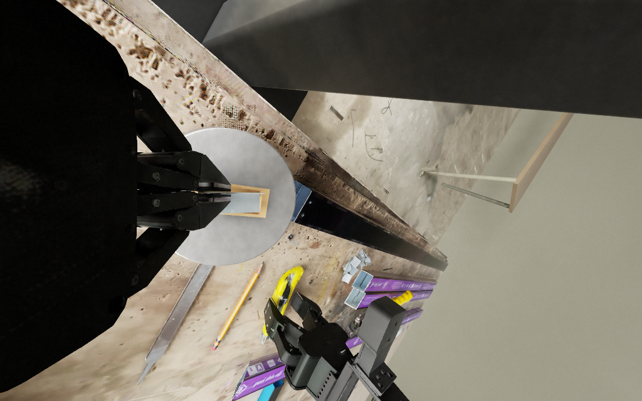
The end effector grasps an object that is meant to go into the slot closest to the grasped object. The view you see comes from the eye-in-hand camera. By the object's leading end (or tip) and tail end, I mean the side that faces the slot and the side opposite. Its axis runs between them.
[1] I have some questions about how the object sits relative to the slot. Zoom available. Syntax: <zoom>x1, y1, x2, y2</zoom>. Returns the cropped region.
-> <zoom>140, 140, 290, 290</zoom>
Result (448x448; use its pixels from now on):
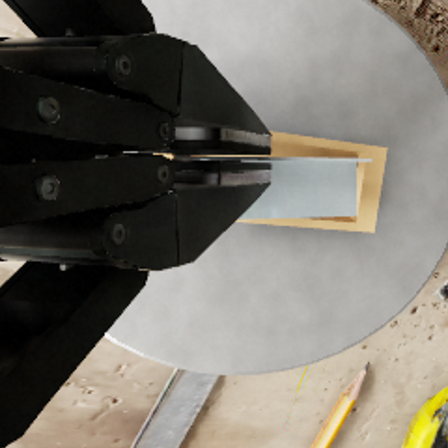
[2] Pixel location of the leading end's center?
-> (271, 188)
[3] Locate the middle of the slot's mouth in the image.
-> (272, 178)
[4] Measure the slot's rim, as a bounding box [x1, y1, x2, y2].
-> [165, 127, 366, 223]
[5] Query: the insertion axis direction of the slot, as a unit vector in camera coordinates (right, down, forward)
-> [-0.46, -0.14, 0.88]
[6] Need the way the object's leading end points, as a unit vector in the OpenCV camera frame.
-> [-0.50, -0.03, 0.86]
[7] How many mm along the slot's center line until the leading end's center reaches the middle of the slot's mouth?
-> Can't tell exactly from nearly end-on: about 6 to 27 mm. A side view would help.
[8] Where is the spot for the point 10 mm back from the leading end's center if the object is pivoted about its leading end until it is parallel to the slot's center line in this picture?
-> (274, 193)
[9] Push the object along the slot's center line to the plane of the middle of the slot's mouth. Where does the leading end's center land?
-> (268, 182)
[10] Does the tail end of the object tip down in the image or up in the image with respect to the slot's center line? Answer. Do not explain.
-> Up
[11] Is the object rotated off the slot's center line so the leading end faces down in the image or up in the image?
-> Down
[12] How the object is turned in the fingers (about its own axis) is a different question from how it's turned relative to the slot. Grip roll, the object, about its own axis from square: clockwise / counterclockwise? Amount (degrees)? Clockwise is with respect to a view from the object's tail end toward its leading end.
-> 1 deg counterclockwise
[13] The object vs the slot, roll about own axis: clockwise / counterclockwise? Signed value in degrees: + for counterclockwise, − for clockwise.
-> 7
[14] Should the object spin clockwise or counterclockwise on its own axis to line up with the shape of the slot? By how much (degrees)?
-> 7 deg clockwise
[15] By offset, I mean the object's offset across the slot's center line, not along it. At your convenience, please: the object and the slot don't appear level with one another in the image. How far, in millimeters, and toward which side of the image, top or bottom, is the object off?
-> Toward the bottom, 1 mm
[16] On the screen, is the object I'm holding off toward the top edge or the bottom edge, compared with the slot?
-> bottom
